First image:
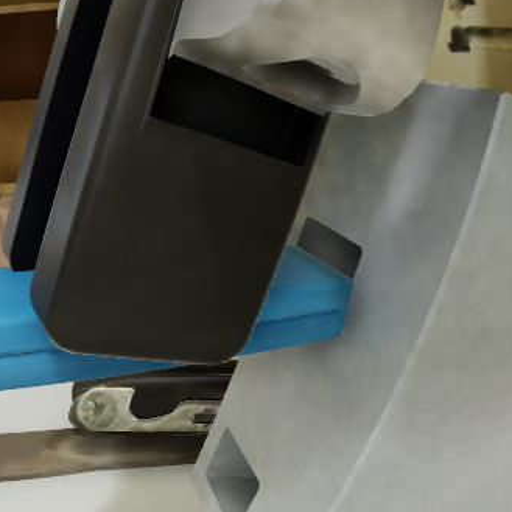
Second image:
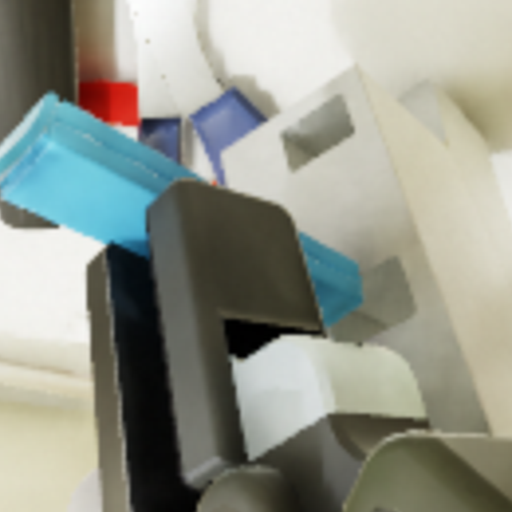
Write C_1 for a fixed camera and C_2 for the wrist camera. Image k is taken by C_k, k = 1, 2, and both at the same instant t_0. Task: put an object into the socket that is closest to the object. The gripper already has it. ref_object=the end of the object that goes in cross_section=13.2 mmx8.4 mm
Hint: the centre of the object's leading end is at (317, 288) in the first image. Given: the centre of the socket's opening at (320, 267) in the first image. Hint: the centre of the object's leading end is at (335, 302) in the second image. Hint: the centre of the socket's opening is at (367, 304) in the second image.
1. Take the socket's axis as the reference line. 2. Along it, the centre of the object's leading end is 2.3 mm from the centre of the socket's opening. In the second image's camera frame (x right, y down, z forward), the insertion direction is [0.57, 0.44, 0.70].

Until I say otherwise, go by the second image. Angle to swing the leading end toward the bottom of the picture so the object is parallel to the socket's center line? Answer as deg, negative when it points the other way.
-0.1
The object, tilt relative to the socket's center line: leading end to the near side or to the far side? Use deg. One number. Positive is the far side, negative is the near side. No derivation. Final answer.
-15.4
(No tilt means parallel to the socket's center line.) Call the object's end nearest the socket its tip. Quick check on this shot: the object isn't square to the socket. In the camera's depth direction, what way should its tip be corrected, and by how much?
Away from the camera, 15.4°
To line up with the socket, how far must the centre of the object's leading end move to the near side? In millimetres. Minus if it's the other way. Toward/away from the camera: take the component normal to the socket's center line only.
+4.4
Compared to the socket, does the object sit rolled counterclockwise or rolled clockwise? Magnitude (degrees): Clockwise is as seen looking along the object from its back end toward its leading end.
Clockwise, 0.9°
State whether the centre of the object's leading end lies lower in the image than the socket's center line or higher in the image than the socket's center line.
Lower
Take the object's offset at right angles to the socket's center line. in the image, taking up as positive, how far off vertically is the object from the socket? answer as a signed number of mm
-2.1 mm
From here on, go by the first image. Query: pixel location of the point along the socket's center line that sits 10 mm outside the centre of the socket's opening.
(260, 253)
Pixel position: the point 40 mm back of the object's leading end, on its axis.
(12, 320)
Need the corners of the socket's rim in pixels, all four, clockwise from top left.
(306, 214), (364, 248), (334, 326), (283, 282)
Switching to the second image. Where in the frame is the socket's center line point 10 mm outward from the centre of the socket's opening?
(334, 286)
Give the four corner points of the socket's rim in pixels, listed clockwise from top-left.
(321, 295), (398, 253), (418, 313), (337, 355)
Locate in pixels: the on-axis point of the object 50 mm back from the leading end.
(61, 166)
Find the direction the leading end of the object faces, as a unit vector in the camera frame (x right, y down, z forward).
[0.73, 0.48, 0.49]
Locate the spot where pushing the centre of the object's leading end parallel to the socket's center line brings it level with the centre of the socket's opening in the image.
(342, 306)
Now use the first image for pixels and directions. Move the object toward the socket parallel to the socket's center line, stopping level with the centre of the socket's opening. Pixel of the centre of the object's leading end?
(331, 291)
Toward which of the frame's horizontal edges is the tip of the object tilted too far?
Toward the top edge
